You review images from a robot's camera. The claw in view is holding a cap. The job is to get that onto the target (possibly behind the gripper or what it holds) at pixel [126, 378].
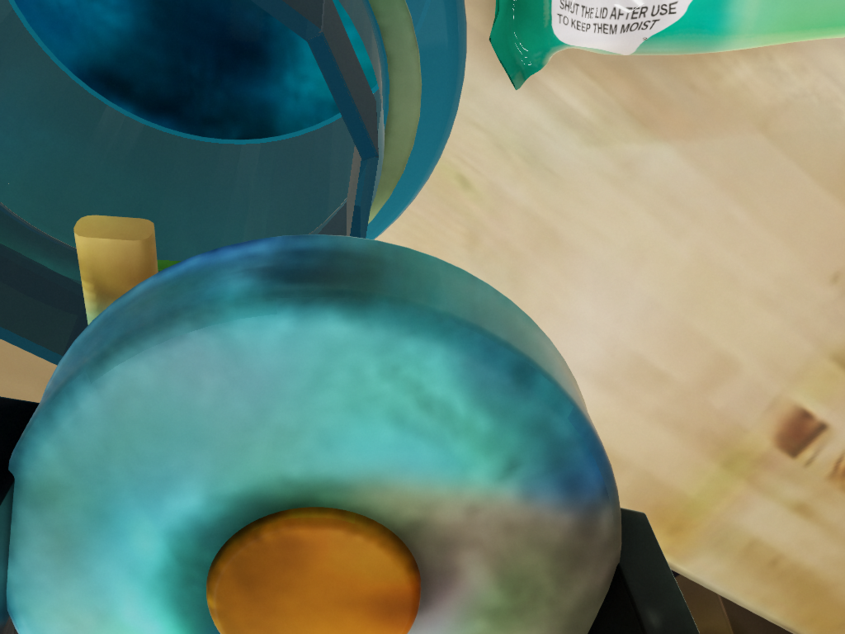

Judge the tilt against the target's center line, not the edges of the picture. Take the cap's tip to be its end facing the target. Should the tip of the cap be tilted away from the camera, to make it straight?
No
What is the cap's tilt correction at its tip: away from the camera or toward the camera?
The tip needs 13° toward the camera.
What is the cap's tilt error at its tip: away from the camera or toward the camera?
The tip is off by 13° away from the camera.
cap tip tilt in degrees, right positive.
2
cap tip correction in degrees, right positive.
-2
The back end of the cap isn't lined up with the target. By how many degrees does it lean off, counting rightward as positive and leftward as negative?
-2°
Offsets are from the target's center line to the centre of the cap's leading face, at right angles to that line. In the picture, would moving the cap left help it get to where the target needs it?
Yes
